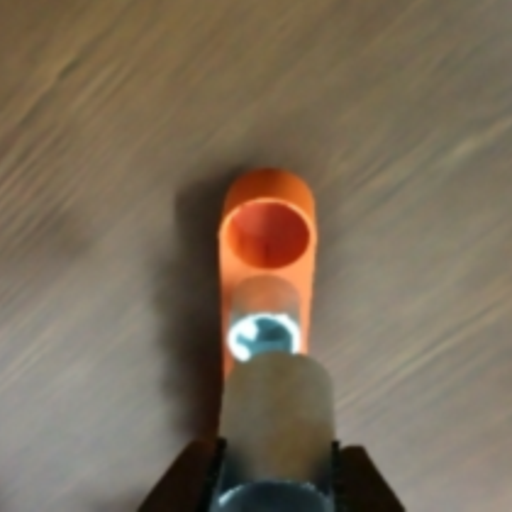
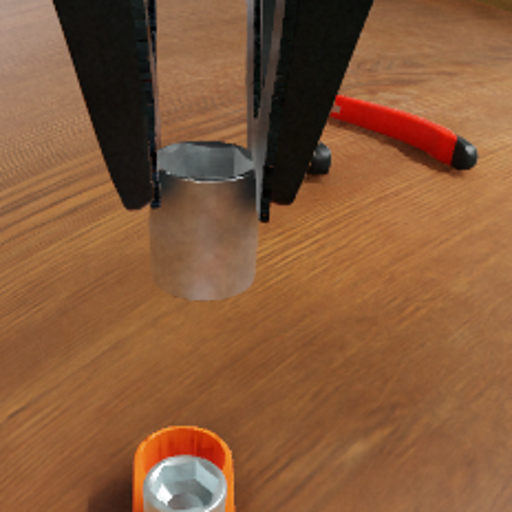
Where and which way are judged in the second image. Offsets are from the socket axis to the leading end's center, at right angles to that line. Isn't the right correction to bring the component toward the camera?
Yes
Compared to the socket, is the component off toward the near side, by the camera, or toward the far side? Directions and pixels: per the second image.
Toward the far side, 2.5 mm.
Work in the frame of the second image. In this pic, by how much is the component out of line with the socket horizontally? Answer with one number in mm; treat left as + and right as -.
-3.0 mm
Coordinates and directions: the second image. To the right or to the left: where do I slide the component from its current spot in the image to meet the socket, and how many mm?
To the left, 3.0 mm
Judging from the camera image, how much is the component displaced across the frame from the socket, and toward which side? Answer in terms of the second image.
3.0 mm toward the right
